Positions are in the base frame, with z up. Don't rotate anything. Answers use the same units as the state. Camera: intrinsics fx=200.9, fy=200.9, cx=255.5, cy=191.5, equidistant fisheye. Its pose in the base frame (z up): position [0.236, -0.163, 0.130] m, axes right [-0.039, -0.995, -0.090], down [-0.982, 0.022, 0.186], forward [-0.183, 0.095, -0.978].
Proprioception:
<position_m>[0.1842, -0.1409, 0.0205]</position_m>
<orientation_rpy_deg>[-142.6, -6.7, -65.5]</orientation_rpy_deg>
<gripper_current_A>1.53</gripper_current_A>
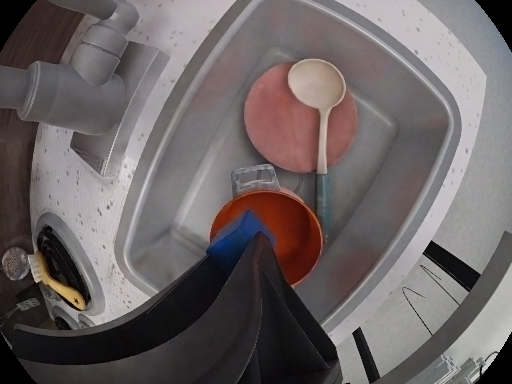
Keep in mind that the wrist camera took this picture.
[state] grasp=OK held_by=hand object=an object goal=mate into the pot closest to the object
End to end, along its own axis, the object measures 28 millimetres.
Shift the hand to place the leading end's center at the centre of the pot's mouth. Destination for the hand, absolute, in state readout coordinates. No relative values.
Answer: [0.1702, -0.1523, 0.0117]
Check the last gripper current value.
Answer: 1.53 A
